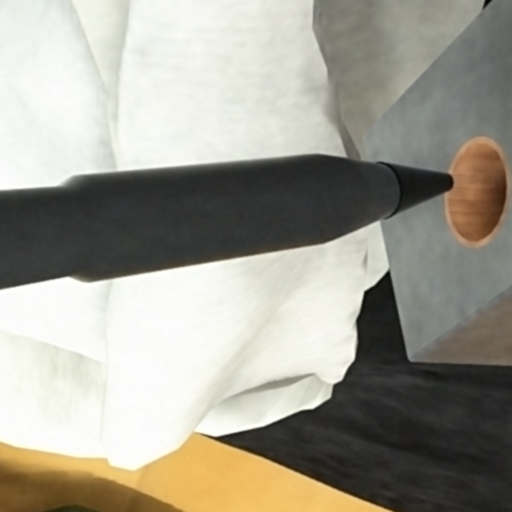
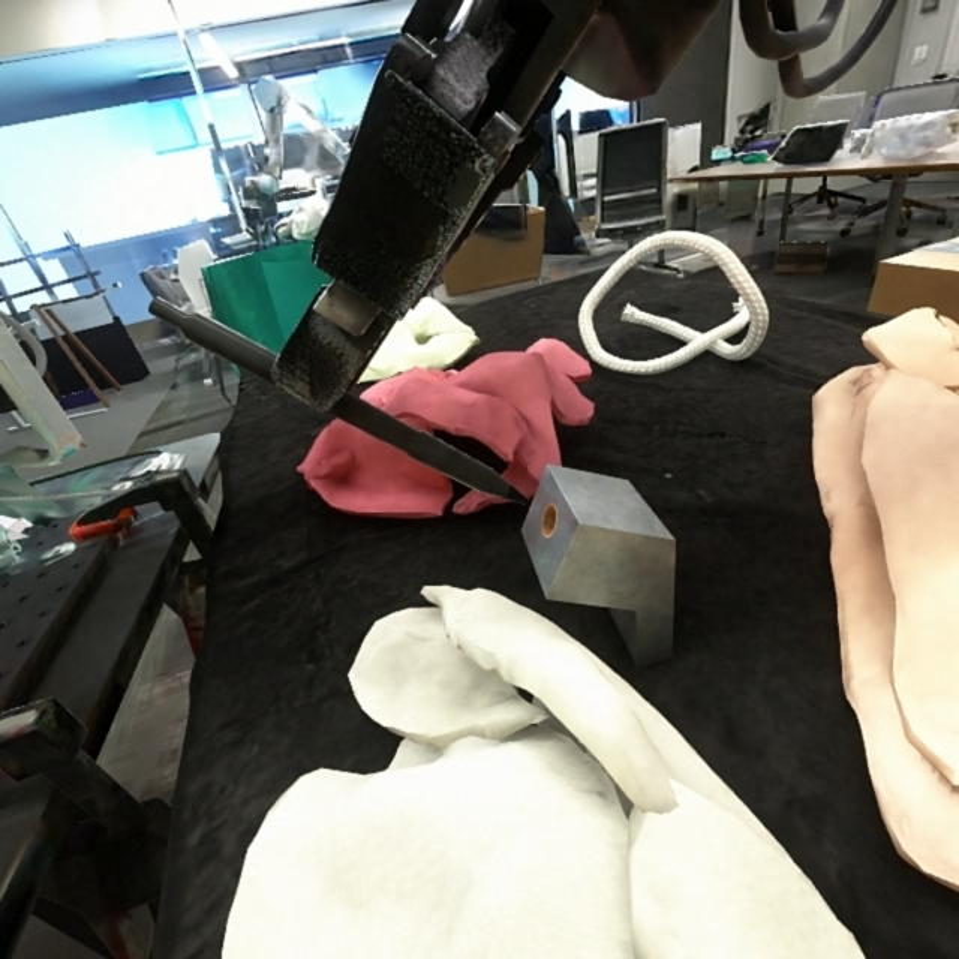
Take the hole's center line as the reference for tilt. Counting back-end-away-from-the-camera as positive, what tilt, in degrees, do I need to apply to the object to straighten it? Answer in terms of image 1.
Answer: 14 degrees
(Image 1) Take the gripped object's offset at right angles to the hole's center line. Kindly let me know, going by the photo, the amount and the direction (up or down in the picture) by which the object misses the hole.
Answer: Up, 1 mm
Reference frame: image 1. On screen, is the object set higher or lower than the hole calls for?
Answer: higher
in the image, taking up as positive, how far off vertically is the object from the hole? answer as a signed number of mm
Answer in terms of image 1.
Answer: +1 mm
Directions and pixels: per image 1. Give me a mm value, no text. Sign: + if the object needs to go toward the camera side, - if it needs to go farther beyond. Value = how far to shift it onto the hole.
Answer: -7
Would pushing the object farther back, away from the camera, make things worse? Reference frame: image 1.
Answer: No
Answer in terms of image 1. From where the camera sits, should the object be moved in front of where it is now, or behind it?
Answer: behind
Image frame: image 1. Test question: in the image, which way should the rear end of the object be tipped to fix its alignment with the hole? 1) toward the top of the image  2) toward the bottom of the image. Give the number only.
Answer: 1
